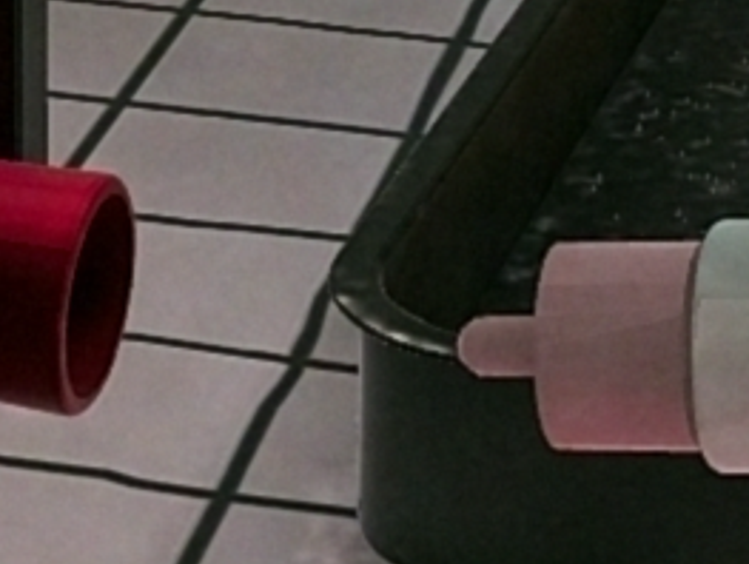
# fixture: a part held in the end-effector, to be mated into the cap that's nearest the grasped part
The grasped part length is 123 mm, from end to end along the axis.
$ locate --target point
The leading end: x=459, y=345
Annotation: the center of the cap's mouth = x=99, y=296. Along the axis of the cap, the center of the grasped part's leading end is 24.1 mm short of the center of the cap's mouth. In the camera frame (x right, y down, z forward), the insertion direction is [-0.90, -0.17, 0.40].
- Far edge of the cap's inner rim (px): x=127, y=301
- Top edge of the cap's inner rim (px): x=117, y=192
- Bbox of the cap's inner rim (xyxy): [64, 194, 133, 400]
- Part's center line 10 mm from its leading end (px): x=623, y=345
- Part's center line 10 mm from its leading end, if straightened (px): x=623, y=372
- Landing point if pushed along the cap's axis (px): x=89, y=284
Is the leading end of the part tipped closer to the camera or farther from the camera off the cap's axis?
Farther
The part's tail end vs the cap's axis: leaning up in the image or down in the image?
Up
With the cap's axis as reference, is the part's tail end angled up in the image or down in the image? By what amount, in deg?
9° up
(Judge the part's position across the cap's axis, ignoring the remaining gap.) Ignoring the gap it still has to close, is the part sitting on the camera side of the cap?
Yes
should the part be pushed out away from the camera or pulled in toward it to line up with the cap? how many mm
pushed out away from the camera, 3 mm
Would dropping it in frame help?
Yes
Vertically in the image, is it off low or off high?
High
